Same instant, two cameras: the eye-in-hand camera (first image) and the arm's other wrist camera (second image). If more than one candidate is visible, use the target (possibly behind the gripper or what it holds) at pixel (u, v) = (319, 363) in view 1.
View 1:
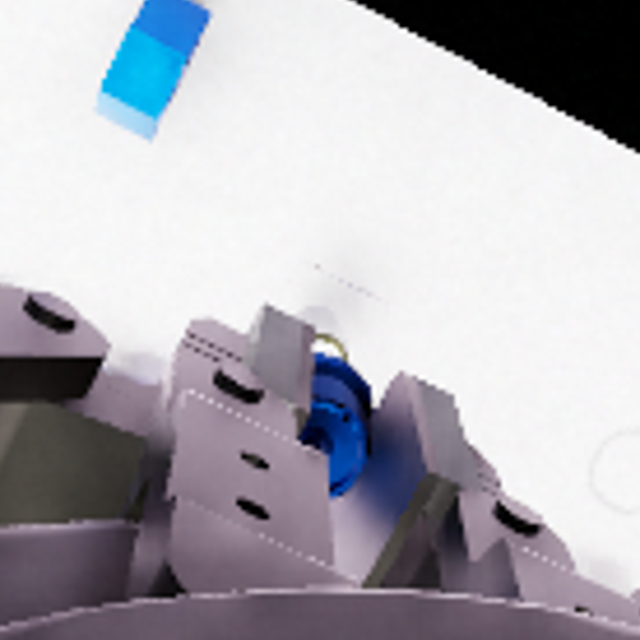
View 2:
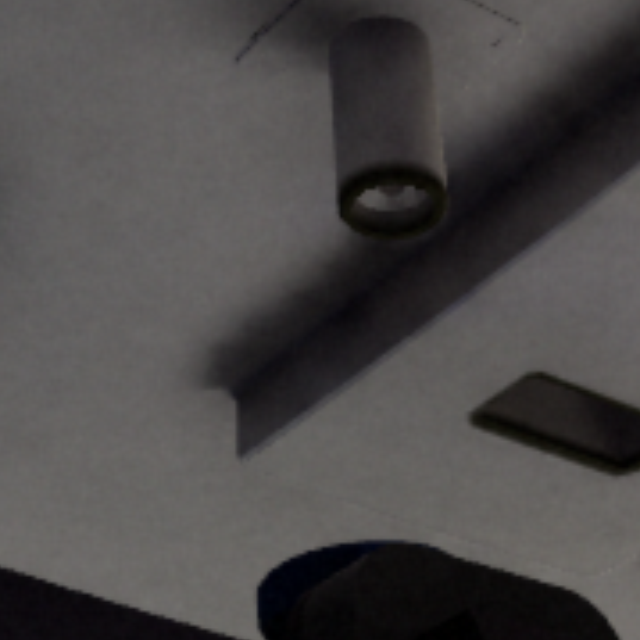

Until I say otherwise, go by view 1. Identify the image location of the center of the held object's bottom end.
(318, 404)
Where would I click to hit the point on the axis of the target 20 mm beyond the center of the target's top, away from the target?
(322, 404)
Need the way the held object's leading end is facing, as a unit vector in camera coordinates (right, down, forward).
[-0.01, -0.18, 0.98]
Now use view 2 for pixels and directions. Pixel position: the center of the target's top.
(393, 210)
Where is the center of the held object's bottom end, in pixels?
(361, 579)
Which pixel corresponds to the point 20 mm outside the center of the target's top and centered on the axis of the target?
(407, 436)
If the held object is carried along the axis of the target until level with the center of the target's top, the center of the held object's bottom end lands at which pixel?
(345, 212)
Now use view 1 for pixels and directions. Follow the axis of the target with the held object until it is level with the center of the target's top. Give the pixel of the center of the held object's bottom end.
(314, 339)
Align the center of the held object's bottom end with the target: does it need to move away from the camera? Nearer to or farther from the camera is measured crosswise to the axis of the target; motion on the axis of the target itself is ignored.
yes
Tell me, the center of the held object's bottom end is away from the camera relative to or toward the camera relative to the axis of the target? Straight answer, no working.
toward
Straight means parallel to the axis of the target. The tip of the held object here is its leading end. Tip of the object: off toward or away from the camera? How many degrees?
Toward, 3.2°
